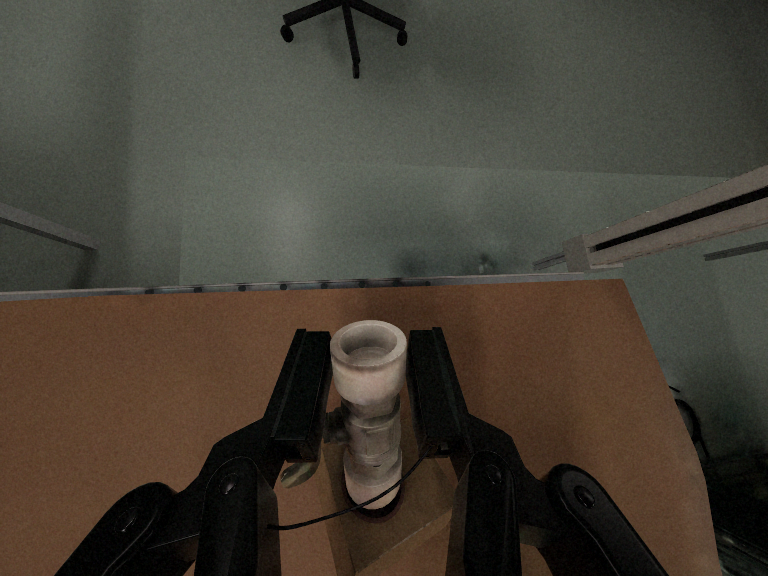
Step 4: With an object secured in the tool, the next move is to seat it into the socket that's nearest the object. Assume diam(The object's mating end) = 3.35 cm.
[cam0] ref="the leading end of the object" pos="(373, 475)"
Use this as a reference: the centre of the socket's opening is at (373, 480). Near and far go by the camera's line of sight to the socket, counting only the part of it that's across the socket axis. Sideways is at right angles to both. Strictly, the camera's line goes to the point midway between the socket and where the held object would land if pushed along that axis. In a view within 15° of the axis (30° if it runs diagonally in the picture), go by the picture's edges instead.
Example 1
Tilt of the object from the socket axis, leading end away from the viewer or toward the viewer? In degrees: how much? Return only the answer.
away, 6 degrees

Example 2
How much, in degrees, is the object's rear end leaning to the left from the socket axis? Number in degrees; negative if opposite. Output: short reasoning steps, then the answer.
Leading end at (373, 475)
50 mm back along its center line: (371, 418)
If it were straight, that would be at (395, 419)
The difference has a component of 22.3 px to the left
At about 1.94 px/mm, that's 22.3 / 1.94 = 11.5 mm
Its rear end leans asin(11.5 / 50) = 13° that way, so its leading end points to the right
Final answer: 13

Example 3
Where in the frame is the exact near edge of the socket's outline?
(361, 513)

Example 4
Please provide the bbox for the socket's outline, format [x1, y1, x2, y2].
[345, 451, 401, 517]

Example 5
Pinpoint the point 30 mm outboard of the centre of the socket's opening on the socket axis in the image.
(385, 450)

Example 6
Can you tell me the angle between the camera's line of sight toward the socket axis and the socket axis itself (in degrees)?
30 degrees

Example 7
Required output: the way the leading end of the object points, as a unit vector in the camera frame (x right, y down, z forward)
[0.00, 0.92, 0.40]

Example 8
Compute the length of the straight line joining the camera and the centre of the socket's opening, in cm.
19.0 cm

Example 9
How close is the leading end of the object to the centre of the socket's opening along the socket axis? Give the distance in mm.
6.3 mm

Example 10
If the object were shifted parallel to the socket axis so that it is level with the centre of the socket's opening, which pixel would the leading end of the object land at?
(371, 481)
